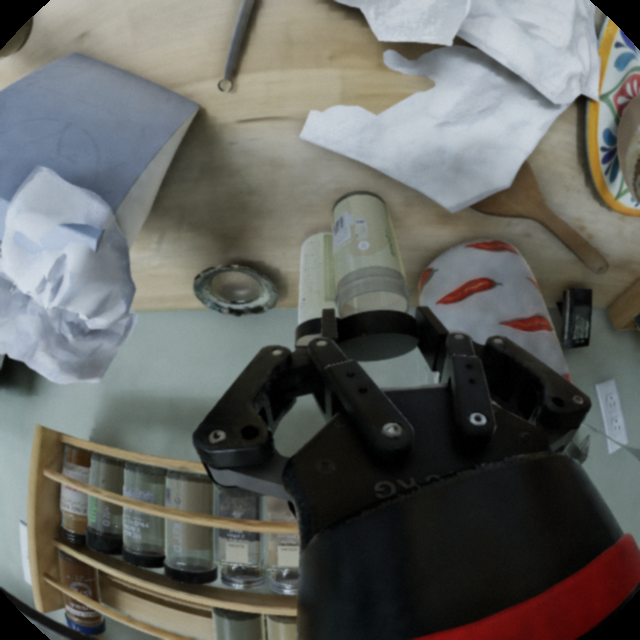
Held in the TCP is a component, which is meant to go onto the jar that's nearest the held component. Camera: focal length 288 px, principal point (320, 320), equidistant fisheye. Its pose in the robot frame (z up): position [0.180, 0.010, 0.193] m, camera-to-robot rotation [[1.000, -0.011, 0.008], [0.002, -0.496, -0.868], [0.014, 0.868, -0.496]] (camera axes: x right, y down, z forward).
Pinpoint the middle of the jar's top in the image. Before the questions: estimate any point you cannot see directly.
(374, 311)

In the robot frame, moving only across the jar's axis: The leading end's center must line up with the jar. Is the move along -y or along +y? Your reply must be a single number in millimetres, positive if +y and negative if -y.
-3

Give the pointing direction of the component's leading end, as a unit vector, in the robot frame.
[-0.02, 0.09, -1.00]

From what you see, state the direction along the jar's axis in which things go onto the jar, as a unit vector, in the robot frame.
[0.00, 0.00, -1.00]

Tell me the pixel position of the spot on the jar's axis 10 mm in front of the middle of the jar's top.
(376, 325)

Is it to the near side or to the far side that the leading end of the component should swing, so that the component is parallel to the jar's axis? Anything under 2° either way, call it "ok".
far side

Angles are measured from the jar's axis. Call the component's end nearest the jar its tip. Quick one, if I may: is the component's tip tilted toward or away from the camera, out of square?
Toward

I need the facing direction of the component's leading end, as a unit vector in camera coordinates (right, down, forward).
[-0.03, -0.91, 0.42]

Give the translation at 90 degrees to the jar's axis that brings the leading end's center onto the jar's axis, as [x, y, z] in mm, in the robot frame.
[2.8, -3.5, 0.0]

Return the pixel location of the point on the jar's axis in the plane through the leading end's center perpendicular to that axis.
(377, 331)

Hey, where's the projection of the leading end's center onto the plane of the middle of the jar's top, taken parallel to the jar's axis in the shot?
(371, 308)

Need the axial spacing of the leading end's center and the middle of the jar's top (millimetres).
15 mm

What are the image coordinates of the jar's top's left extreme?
(338, 315)

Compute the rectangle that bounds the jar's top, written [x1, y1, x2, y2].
[337, 289, 410, 328]

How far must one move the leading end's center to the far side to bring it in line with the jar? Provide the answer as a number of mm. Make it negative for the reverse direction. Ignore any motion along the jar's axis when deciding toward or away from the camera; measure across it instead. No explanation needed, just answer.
4

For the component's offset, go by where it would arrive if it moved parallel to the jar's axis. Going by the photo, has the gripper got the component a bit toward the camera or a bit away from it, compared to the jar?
A bit toward the camera, 4 mm.

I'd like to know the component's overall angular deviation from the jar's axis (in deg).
5°
